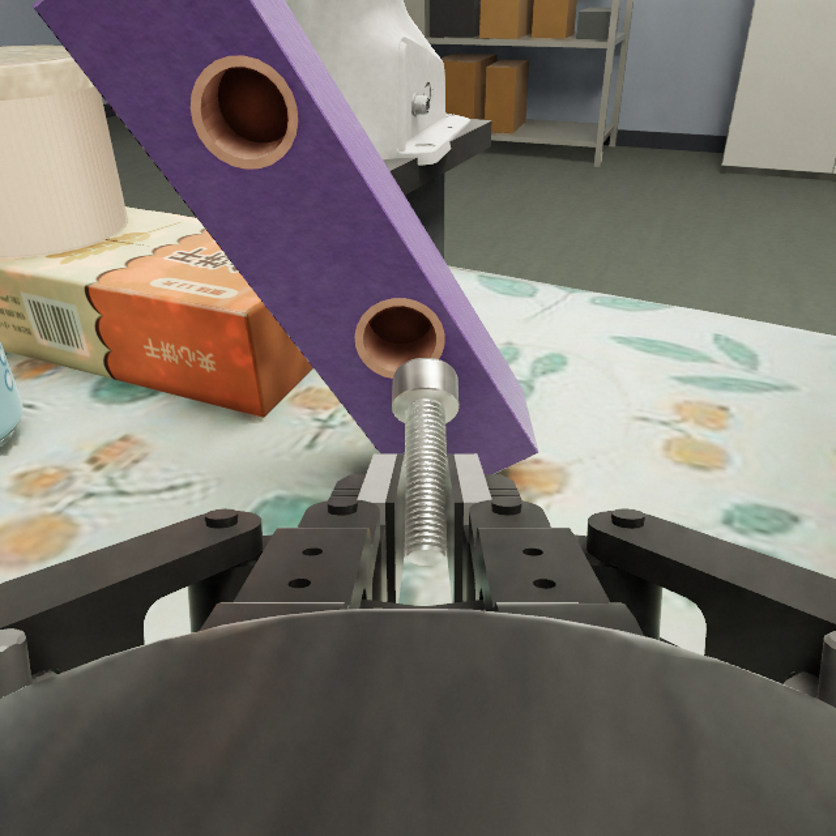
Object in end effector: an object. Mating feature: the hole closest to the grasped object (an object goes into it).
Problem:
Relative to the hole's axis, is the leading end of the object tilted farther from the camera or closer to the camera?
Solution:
Closer
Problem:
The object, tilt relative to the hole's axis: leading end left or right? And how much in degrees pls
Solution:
0.3 degrees right
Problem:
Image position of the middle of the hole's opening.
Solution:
(399, 339)
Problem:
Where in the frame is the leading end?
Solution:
(425, 377)
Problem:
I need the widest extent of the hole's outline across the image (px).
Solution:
74
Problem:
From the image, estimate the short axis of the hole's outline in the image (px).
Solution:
66
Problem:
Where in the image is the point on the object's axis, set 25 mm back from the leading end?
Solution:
(425, 459)
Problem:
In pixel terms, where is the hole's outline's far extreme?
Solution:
(400, 372)
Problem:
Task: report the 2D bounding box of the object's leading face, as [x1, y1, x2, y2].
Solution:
[392, 356, 457, 397]
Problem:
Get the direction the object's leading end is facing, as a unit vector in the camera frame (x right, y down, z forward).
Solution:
[0.00, -0.80, 0.60]
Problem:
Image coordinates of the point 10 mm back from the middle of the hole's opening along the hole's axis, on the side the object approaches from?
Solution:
(399, 356)
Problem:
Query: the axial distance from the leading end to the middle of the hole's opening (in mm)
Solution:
22.1
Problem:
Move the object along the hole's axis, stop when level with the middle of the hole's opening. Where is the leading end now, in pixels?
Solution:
(424, 339)
